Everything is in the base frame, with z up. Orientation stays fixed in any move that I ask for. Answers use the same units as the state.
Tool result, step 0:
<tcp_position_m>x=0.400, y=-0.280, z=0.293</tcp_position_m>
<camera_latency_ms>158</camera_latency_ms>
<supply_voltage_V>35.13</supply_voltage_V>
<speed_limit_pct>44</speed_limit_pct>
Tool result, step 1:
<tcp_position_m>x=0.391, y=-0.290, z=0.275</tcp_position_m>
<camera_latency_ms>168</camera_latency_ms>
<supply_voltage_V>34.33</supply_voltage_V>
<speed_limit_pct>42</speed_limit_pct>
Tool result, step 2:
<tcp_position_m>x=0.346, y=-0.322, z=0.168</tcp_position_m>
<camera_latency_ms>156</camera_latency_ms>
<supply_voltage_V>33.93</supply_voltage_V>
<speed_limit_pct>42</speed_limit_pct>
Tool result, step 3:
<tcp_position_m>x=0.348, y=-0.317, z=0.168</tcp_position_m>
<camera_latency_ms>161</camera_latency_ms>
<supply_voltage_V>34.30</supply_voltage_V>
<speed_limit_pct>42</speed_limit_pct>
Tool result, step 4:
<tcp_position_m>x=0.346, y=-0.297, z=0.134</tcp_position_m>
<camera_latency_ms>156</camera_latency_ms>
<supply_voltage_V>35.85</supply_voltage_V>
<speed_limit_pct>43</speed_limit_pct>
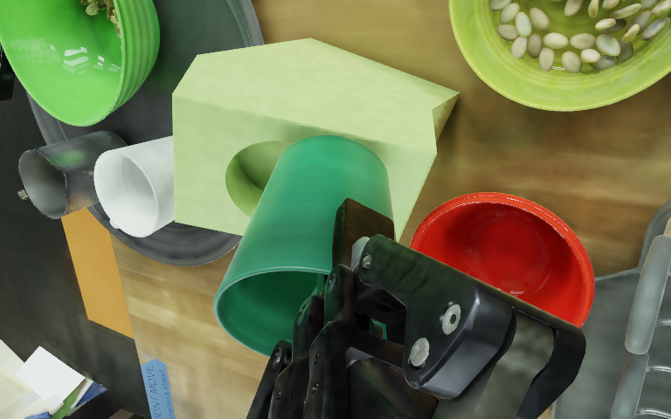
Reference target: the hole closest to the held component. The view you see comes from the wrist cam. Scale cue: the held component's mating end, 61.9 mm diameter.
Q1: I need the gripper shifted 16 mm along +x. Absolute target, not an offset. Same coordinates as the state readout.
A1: x=0.362, y=-0.297, z=0.134
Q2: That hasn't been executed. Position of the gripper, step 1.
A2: x=0.391, y=-0.290, z=0.275
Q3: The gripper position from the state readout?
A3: x=0.346, y=-0.297, z=0.134
